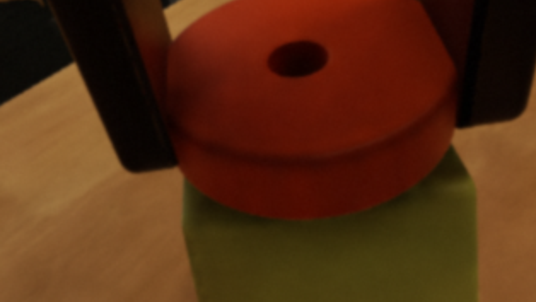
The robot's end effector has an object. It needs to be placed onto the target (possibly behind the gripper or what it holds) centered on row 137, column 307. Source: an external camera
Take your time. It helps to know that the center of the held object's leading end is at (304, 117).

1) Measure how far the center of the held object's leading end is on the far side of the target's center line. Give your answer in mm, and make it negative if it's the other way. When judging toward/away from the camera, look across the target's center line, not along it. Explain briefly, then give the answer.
Leading end at (304, 117), target at (307, 137)
Gap along the axis ≈ 3.0 mm
Pushed straight on, it lands at (306, 136)
Its miss has a component of 1.1 px away from the camera
Scale that way ≈ 4.31 px/mm
Offset = 1.1 / 4.31 = 0.3 mm
So: 0.3

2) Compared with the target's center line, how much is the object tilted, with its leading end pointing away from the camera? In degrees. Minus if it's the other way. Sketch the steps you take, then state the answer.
Leading end at (304, 117)
10 mm back along its center line: (296, 56)
If it were straight, that would be at (296, 50)
The difference has a component of 5.0 px towards the camera
At about 3.82 px/mm, that's 5.0 / 3.82 = 1.3 mm
Its rear end leans asin(1.3 / 10) = 7° that way, so its leading end points away from the camera
So: 7

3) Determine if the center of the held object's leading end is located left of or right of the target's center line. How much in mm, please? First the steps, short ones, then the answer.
Leading end at (304, 117), target at (307, 137)
Gap along the axis ≈ 3.0 mm
Pushed straight on, it lands at (306, 136)
Its miss has a component of 0.9 px left
Scale that way ≈ 7.65 px/mm
Offset = 0.9 / 7.65 = 0.1 mm
So: 0.1 mm left
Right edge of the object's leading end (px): (451, 100)
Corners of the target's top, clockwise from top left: (184, 102), (411, 66), (480, 185), (179, 223)
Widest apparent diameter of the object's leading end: 286 px
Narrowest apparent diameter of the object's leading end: 185 px
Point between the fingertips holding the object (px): (301, 102)
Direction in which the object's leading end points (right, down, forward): [0.23, 0.74, 0.63]
